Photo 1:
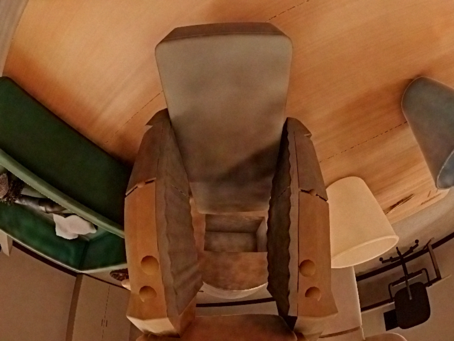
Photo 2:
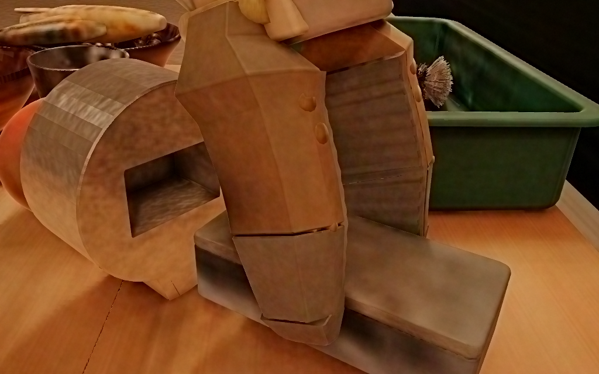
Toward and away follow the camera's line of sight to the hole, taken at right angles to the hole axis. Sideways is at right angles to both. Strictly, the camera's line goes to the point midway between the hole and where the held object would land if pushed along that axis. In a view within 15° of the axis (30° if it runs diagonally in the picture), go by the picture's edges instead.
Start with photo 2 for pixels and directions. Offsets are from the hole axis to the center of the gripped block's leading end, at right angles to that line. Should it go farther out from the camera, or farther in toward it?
Farther in toward the camera, 18.4 mm.
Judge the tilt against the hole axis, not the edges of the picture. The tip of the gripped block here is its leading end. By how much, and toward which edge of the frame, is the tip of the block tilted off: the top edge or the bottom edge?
6.4° toward the bottom edge
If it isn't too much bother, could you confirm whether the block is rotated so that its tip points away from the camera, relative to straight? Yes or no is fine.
No
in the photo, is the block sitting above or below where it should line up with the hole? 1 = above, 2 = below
2
